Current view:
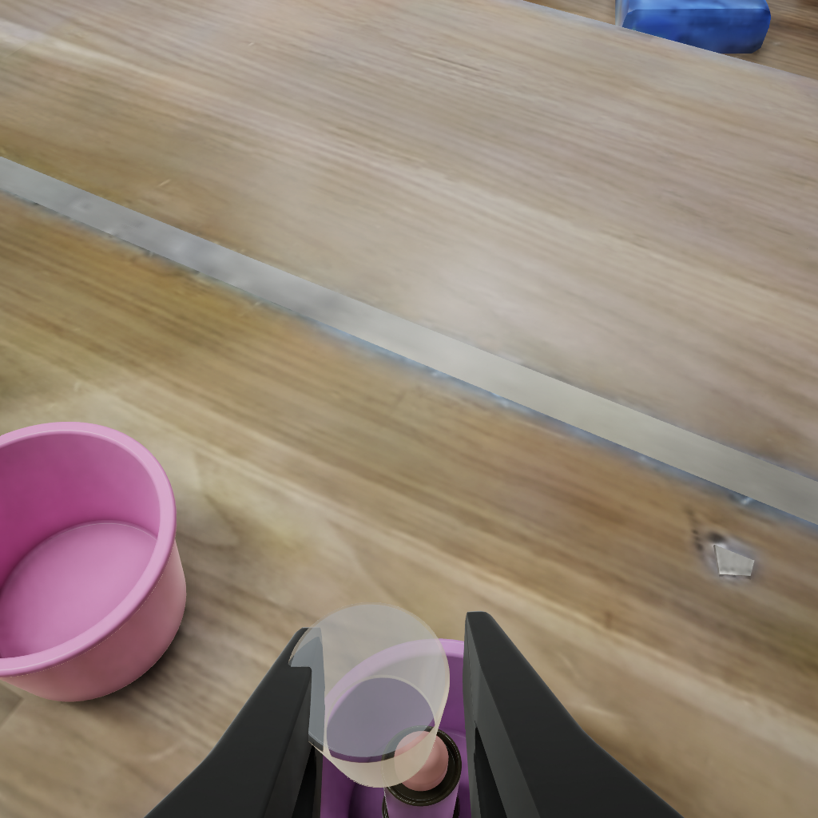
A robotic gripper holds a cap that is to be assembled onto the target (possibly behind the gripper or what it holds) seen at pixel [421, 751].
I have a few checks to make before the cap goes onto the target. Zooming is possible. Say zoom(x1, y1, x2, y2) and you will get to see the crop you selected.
zoom(290, 590, 500, 800)
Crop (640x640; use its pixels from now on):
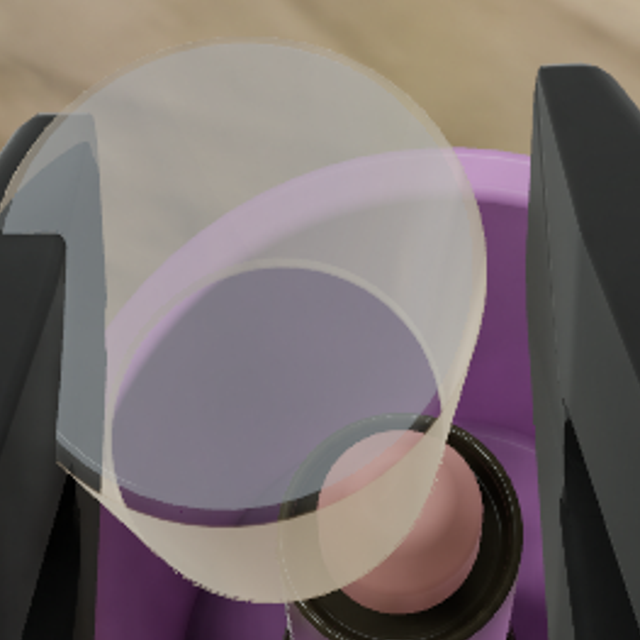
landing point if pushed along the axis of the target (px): (279, 453)
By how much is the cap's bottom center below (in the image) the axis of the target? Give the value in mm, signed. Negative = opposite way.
-2.4
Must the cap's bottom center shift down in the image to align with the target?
yes
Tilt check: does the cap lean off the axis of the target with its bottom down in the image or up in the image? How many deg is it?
up, 9 degrees
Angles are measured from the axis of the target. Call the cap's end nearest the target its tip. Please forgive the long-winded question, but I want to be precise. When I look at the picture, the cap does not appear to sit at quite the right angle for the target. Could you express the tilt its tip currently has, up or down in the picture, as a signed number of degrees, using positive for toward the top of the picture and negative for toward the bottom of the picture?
+9°
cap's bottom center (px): (277, 429)
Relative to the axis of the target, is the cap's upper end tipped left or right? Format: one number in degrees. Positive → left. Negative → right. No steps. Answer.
-1
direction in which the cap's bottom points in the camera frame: [-0.02, 0.47, 0.88]
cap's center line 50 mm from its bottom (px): (260, 297)
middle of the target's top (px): (400, 494)
